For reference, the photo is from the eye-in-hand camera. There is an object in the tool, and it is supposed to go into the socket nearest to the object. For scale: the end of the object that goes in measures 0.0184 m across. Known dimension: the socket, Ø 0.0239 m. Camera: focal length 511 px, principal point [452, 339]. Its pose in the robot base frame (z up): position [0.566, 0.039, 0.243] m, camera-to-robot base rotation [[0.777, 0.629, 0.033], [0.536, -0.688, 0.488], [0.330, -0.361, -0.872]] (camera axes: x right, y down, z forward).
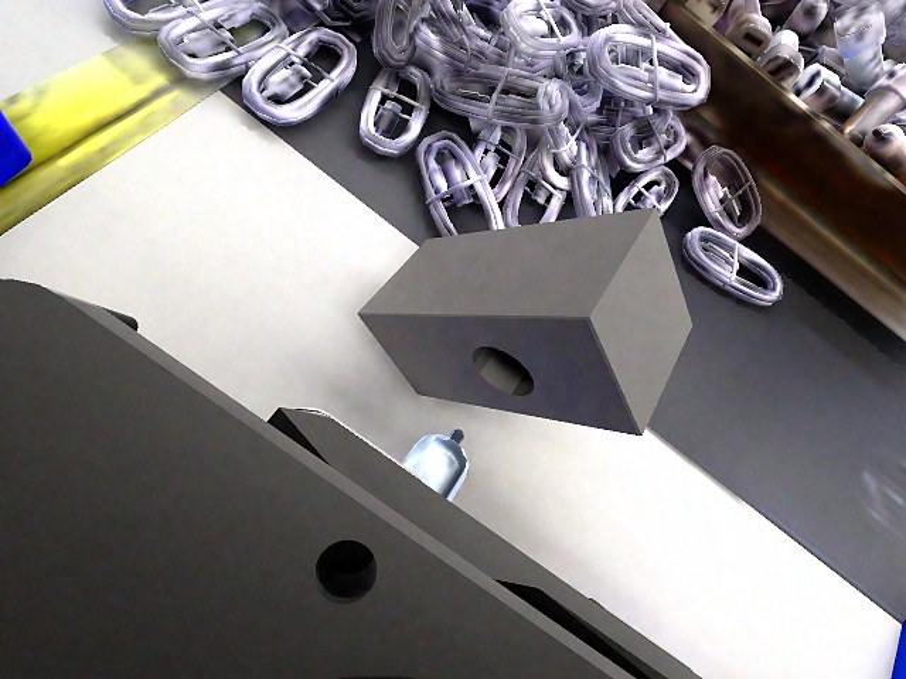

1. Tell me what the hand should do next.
It's lined up and straight, so slide it straight in.

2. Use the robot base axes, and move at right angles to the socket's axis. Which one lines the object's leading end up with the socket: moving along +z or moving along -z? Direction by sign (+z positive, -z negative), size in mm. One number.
0.2

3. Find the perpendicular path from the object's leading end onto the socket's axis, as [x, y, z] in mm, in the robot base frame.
[0.5, 0.0, 0.2]

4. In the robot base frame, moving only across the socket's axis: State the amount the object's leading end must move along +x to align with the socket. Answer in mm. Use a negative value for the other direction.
0.5

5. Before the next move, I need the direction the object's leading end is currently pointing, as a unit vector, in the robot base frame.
[-0.01, 1.00, -0.01]

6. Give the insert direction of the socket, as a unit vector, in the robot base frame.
[0.00, 1.00, 0.00]

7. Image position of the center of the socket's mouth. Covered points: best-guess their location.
[502, 371]

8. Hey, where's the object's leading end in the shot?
[460, 430]

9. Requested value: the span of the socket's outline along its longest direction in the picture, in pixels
71

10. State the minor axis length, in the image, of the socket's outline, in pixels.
35

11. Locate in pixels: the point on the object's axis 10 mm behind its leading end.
[443, 456]

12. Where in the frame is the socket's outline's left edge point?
[472, 351]

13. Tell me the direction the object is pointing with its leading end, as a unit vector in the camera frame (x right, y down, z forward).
[0.52, -0.69, 0.50]

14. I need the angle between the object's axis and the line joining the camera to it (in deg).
68

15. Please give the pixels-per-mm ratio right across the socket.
3.0

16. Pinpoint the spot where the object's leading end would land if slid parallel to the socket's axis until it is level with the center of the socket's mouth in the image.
[500, 371]

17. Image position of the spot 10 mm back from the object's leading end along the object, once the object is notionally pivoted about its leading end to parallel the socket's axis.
[443, 456]
